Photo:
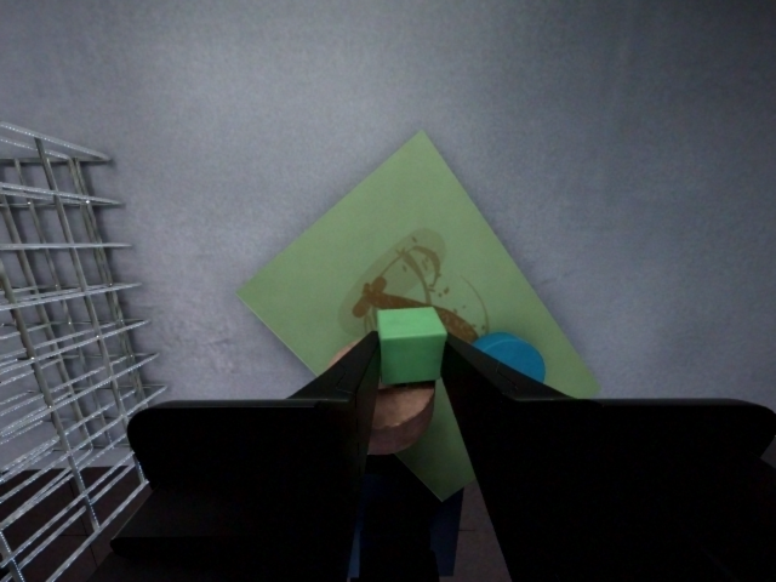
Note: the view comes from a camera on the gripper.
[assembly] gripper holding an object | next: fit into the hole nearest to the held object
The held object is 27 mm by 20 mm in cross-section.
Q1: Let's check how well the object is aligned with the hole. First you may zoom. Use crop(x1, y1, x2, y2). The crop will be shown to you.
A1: crop(290, 280, 510, 500)
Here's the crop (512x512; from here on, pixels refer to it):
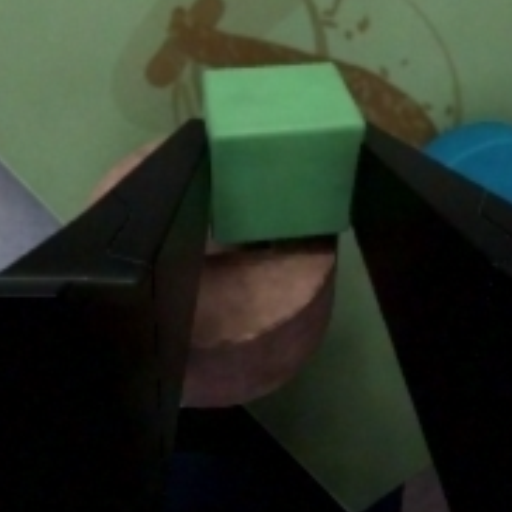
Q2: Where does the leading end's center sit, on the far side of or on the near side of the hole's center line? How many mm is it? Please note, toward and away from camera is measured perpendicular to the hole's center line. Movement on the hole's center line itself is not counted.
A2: 5.0 mm to the near side
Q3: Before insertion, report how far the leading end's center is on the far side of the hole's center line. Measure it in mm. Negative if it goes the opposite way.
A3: -5.0
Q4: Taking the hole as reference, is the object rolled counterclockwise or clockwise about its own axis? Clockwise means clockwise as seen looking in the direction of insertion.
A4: counterclockwise
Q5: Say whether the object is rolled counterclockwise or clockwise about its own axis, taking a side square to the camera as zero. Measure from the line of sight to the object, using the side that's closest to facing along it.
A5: counterclockwise
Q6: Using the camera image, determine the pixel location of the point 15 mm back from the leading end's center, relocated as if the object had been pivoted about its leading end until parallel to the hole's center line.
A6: (271, 146)
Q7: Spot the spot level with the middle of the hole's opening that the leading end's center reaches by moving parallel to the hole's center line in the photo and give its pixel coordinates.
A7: (272, 228)
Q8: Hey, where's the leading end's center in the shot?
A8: (272, 200)
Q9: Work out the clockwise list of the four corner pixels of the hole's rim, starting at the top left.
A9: (149, 182), (264, 174), (275, 249), (141, 258)
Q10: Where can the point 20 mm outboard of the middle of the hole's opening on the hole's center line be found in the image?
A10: (200, 145)
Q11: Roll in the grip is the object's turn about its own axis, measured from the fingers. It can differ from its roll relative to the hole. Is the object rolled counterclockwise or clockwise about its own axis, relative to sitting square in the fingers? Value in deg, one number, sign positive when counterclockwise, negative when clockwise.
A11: +6
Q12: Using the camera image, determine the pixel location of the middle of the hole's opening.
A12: (207, 213)
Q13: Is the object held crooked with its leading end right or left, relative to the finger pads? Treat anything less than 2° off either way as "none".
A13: none
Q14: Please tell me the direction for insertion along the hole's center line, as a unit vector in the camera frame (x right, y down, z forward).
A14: [0.05, 0.86, 0.50]
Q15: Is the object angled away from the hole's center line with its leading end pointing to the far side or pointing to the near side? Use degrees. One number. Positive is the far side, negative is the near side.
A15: -1
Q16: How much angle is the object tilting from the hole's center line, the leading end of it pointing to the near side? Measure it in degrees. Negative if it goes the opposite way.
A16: +1
